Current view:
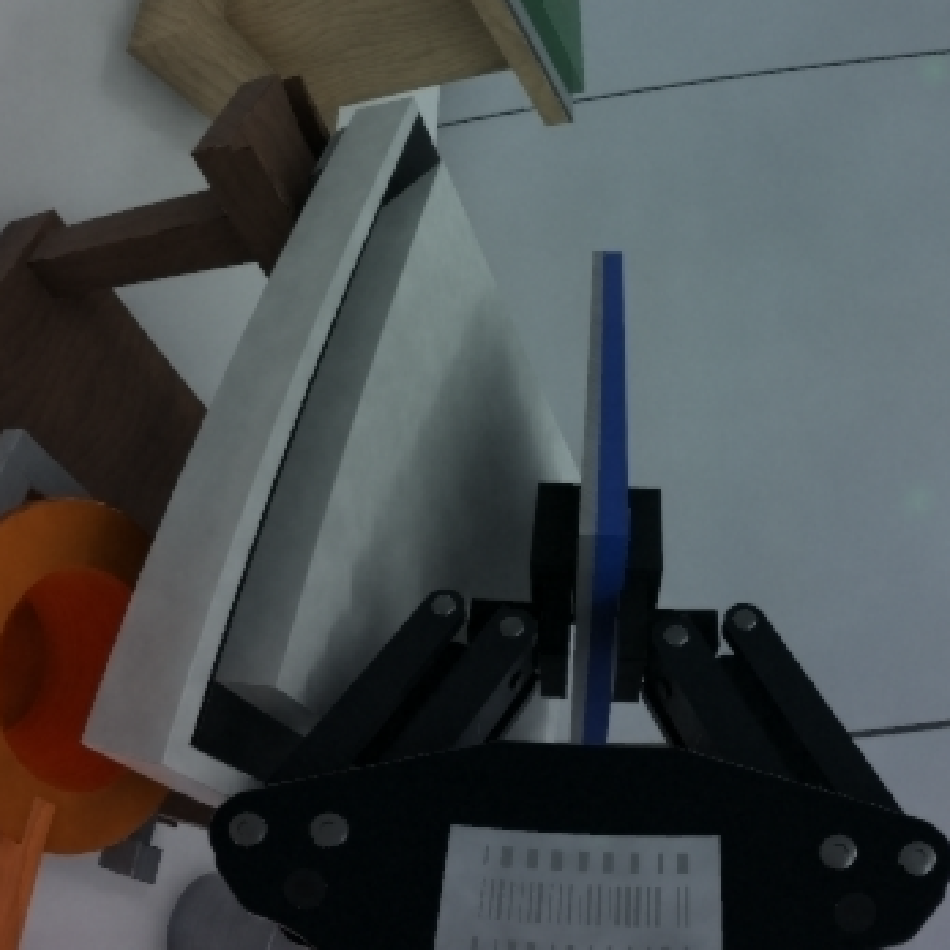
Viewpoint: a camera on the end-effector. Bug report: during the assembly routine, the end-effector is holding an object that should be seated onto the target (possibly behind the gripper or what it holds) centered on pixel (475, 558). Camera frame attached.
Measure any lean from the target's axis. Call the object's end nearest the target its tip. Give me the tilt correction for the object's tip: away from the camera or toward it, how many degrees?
Away from the camera, 14.2°
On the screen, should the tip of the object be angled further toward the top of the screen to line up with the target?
No
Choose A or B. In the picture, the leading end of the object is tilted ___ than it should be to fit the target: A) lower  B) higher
B
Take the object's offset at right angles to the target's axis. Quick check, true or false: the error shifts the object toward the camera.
False
